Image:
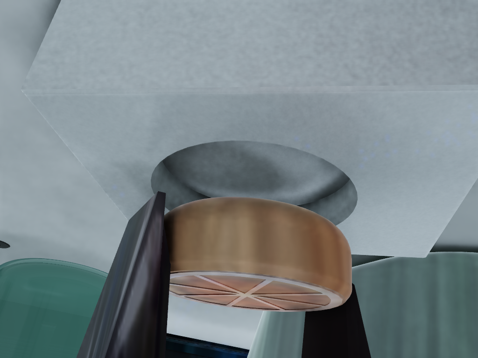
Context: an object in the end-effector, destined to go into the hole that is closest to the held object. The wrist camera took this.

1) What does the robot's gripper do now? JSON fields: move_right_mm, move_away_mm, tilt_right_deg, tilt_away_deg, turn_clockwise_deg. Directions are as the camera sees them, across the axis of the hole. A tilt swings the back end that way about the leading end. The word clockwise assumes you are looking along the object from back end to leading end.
{"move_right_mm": -0.7, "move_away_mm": -2.6, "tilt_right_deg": 0, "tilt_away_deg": -5, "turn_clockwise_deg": 0}
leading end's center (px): (252, 224)
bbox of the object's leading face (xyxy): [170, 191, 336, 248]
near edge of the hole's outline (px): (257, 141)
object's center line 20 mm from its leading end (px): (245, 294)
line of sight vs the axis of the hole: 62.9 deg
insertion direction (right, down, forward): [0.10, -0.86, 0.49]
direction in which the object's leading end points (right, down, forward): [0.10, -0.90, 0.42]
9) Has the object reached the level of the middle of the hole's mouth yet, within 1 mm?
no
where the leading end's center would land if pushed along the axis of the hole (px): (254, 203)
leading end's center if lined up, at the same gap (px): (250, 220)
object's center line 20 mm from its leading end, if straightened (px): (245, 292)
